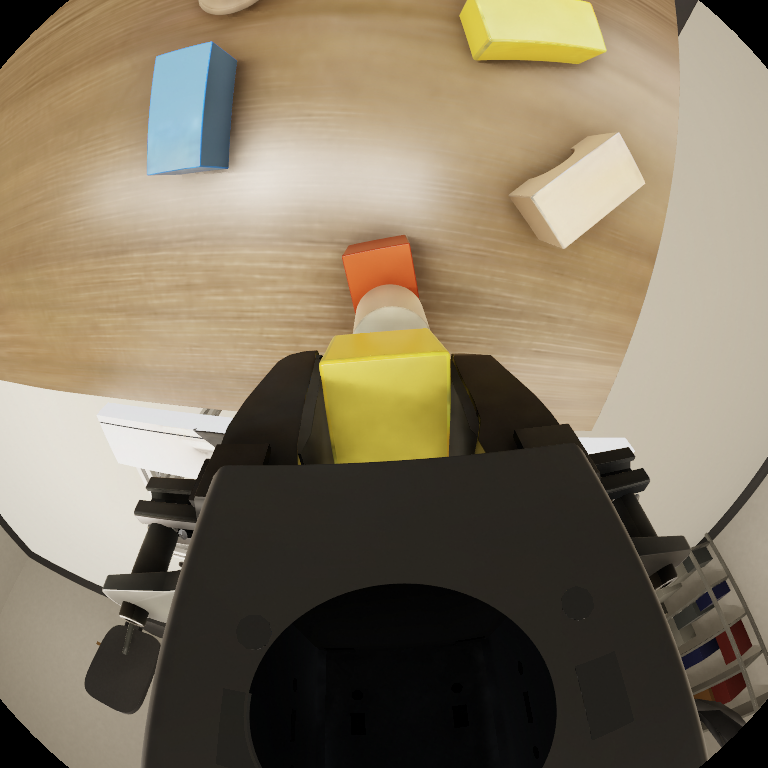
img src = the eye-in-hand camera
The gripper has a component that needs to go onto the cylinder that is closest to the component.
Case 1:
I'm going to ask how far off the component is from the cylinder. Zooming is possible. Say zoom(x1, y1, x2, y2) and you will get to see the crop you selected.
zoom(290, 260, 560, 530)
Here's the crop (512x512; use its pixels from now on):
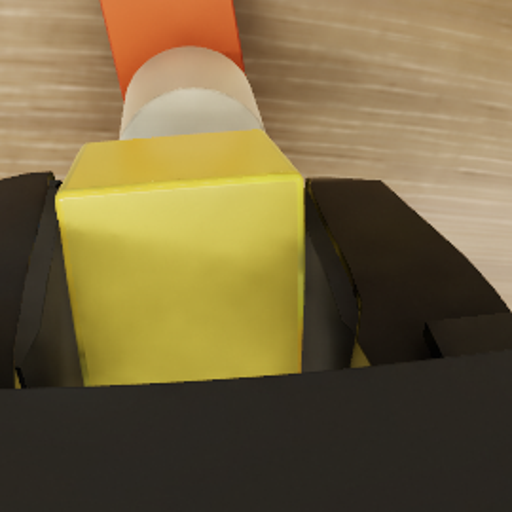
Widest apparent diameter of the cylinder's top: 154 px
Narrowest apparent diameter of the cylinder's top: 139 px
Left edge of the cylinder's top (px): [115, 166]

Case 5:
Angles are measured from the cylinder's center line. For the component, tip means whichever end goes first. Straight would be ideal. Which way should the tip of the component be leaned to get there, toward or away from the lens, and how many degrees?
Toward the lens, 12°

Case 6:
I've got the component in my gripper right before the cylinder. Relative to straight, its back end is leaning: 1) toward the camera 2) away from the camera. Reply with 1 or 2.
1
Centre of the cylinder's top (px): [193, 162]
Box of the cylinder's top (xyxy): [116, 89, 270, 228]

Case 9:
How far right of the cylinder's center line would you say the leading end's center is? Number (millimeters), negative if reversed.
-3.0

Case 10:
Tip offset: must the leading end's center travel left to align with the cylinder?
No
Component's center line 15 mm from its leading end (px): [182, 256]
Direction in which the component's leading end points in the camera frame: [-0.03, -0.33, 0.94]
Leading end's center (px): [179, 222]

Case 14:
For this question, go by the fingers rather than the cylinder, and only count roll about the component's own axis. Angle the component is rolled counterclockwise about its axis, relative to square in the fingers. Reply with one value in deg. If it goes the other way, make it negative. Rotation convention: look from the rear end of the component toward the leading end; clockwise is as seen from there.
1
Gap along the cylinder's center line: 21.6 mm
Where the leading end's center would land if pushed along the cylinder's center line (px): [178, 165]
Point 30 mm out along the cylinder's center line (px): [200, 247]
